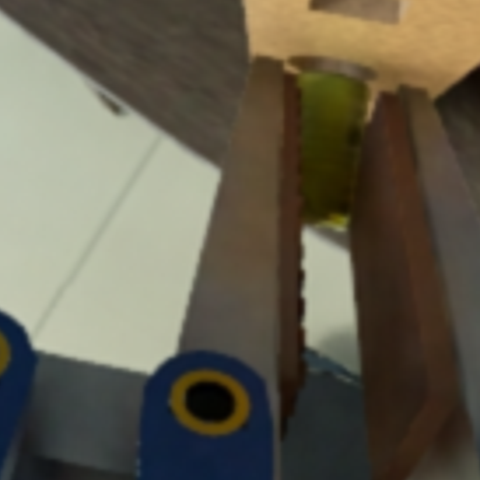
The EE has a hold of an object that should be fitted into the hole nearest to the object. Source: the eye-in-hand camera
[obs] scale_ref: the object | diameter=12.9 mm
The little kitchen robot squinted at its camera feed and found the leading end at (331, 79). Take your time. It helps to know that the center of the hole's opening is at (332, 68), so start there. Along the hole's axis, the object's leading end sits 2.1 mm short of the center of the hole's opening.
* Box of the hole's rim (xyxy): [285, 55, 380, 81]
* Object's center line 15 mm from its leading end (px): (316, 174)
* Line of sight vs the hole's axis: 78.1°
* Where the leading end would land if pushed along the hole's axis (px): (334, 66)

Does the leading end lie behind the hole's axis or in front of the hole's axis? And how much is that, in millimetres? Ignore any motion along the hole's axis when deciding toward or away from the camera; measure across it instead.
Can't tell exactly from this view: probably between 12.0 mm in front and 0.0 mm. A closer look or another angle would help.
